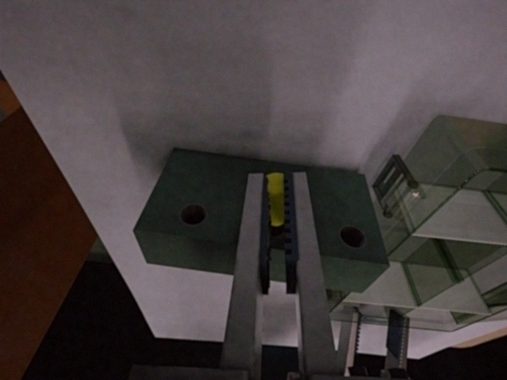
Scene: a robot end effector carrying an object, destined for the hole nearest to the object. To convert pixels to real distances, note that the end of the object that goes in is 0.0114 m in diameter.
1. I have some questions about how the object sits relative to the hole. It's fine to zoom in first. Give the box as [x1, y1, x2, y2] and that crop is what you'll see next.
[230, 150, 330, 250]
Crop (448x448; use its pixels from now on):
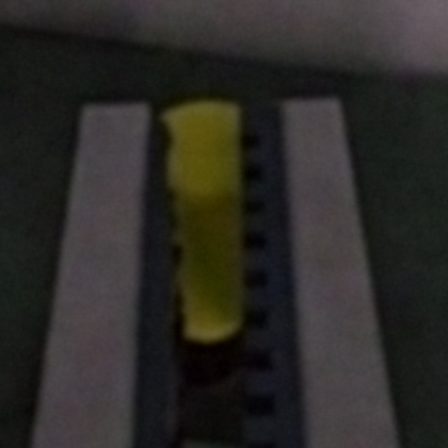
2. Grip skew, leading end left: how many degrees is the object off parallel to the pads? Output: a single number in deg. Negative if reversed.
3
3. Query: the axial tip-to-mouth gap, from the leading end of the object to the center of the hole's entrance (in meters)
0.0038 m
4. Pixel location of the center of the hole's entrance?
[192, 337]
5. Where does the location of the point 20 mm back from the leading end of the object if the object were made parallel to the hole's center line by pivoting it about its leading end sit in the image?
[238, 191]
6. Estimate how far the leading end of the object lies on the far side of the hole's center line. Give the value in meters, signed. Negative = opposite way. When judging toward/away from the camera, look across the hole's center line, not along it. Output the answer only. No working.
0.0002
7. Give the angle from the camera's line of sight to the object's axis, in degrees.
41°
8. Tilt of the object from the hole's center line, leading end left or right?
Right
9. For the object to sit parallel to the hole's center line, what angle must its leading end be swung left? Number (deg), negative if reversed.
8
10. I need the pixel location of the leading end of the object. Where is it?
[204, 317]
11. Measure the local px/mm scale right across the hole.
9.3
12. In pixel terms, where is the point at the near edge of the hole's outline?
[180, 383]
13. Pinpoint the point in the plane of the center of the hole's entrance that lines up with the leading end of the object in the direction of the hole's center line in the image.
[198, 337]
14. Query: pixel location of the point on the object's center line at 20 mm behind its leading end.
[209, 178]
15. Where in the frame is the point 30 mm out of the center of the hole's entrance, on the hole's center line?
[244, 145]
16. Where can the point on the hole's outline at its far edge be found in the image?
[204, 294]
